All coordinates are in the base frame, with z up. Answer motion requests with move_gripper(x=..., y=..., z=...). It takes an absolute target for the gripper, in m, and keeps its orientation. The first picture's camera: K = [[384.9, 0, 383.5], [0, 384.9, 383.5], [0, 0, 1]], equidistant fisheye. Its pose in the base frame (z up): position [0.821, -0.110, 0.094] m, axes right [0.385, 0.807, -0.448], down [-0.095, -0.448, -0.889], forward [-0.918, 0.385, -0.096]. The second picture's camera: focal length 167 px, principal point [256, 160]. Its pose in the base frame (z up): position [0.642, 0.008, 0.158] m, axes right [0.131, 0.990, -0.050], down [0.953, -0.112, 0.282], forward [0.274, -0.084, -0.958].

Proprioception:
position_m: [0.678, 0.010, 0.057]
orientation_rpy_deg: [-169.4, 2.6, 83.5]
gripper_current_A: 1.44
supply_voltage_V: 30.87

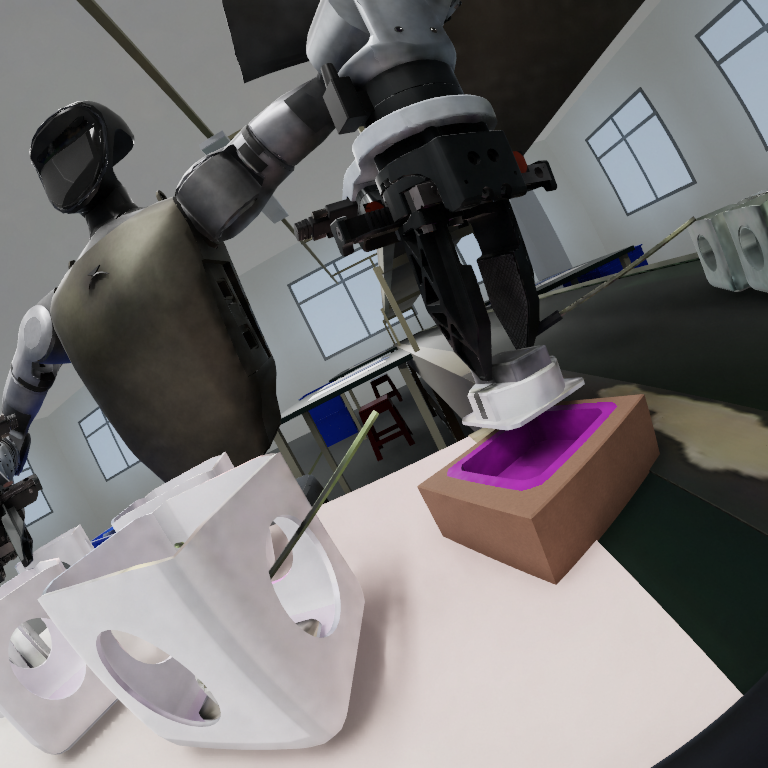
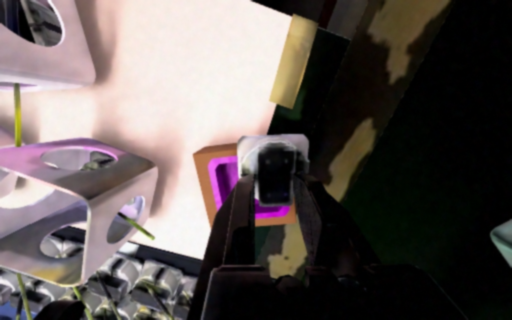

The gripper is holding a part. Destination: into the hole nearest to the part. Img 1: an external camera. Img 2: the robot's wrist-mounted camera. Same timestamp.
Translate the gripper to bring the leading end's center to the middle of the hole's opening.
move_gripper(x=0.698, y=-0.011, z=0.051)

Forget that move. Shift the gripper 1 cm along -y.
move_gripper(x=0.678, y=0.000, z=0.057)

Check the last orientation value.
[-169.4, 2.6, 83.5]
